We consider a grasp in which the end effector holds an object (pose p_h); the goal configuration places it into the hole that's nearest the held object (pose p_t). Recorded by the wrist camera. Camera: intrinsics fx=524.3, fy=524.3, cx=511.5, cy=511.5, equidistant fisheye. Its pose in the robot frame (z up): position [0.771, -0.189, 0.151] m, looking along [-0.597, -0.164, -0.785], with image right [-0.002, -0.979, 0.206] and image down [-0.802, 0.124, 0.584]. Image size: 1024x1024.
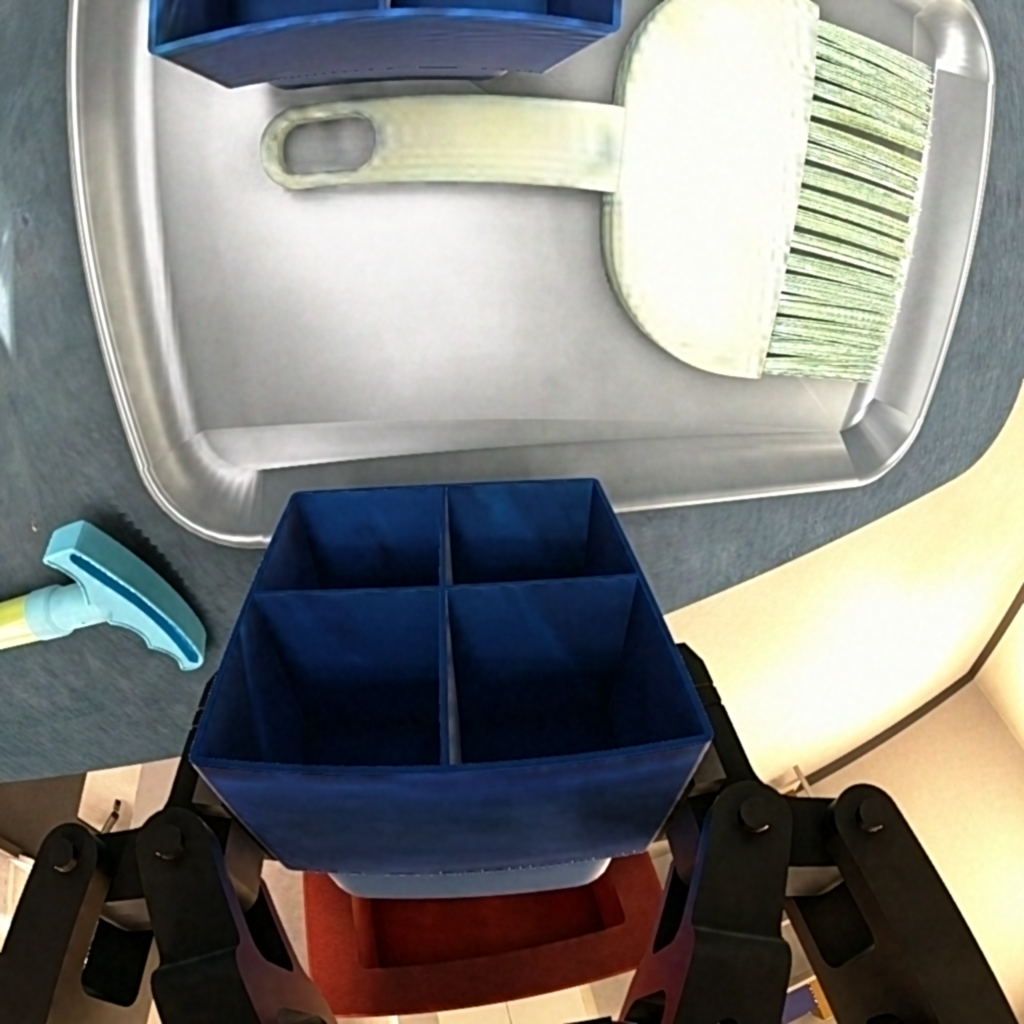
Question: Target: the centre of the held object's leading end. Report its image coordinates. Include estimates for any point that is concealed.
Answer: [463, 776]
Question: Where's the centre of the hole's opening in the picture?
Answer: [470, 837]
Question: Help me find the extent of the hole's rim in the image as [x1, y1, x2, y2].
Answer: [342, 717, 627, 969]
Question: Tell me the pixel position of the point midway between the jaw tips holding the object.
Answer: [452, 667]
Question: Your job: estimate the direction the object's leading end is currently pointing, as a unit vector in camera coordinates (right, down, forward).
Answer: [-0.01, 0.84, 0.54]
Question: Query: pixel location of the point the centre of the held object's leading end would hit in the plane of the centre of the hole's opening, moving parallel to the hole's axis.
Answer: [467, 808]
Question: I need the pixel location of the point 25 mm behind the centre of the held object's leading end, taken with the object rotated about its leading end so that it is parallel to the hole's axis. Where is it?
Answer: [457, 724]
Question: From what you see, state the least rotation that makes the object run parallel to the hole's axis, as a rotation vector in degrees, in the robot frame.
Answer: [0, -4, 0]
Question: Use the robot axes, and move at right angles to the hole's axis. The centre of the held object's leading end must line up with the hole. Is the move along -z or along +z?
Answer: +z
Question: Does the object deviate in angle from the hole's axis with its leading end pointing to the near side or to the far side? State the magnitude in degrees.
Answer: near side, 4 degrees
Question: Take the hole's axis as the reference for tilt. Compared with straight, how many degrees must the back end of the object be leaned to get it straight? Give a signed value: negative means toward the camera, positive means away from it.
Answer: -4°
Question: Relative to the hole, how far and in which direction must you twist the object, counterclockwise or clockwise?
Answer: Twist it 6° counterclockwise.
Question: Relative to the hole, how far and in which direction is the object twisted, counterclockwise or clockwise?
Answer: It's twisted 6° clockwise.
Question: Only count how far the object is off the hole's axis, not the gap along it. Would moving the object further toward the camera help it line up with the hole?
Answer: Yes
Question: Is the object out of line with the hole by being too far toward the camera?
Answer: No
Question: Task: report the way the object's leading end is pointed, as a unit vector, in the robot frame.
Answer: [-1.00, 0.03, 0.06]
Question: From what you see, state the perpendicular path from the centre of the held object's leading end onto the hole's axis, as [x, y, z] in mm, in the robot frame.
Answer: [0.0, 0.7, 8.5]
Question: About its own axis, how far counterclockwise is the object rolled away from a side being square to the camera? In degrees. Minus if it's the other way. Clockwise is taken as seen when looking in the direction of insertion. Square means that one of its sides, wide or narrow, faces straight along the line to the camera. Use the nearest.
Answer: -4
